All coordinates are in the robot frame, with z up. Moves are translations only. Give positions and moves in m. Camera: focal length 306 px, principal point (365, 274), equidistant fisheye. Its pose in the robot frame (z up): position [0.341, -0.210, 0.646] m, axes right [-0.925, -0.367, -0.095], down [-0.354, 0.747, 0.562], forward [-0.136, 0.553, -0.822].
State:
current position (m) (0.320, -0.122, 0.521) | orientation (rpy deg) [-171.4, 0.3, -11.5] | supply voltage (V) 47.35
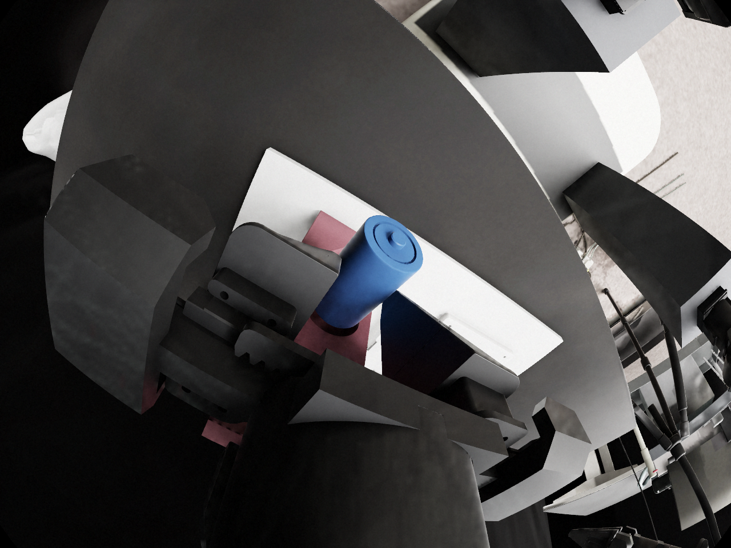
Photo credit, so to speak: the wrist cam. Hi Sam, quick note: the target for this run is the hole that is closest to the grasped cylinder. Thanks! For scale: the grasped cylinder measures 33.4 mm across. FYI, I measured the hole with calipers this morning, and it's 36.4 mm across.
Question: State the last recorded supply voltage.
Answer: 47.35 V
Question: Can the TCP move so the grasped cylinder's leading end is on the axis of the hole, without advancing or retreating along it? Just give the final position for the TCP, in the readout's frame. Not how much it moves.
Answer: (0.320, -0.122, 0.524)
